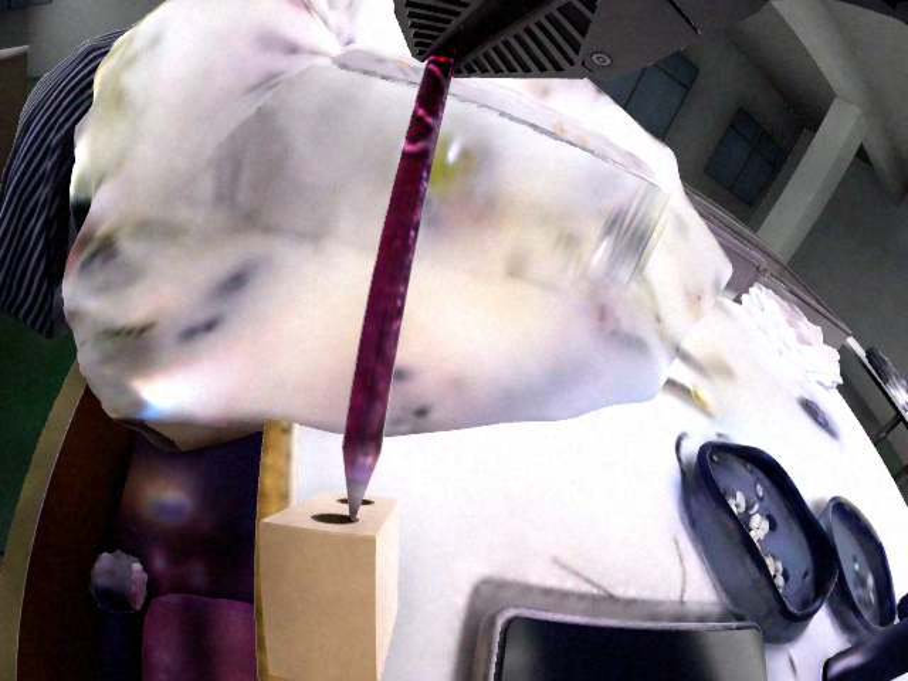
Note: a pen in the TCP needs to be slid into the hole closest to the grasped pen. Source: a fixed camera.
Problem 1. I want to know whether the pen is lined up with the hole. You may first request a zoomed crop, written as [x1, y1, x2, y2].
[250, 410, 410, 570]
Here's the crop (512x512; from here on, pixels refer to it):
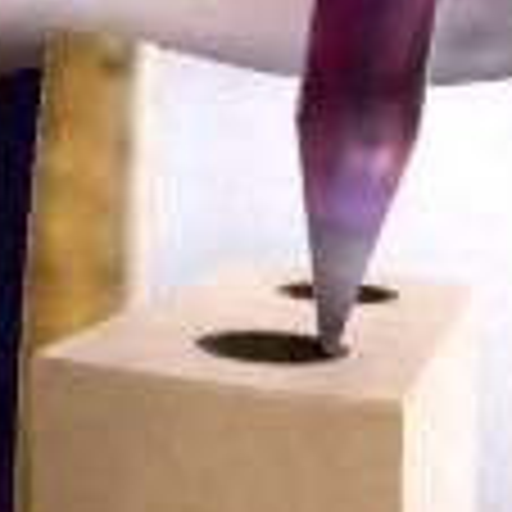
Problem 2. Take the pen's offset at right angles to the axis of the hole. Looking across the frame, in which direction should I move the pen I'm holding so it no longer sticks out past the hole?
To the left.
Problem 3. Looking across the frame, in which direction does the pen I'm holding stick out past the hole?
To the right.
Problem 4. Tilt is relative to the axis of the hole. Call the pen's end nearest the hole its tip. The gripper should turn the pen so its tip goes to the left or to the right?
So the tip goes to the right.
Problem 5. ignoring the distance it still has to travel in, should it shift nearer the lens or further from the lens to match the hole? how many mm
further from the lens, 4 mm
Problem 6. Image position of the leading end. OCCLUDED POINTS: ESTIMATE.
(328, 349)
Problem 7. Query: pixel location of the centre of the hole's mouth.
(272, 347)
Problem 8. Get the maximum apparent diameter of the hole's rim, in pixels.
130
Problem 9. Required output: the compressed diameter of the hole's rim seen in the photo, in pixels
29
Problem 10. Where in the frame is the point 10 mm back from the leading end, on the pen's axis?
(347, 201)
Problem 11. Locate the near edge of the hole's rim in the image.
(271, 362)
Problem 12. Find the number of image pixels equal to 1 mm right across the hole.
14.7
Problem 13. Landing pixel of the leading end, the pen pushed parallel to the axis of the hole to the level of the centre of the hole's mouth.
(328, 364)
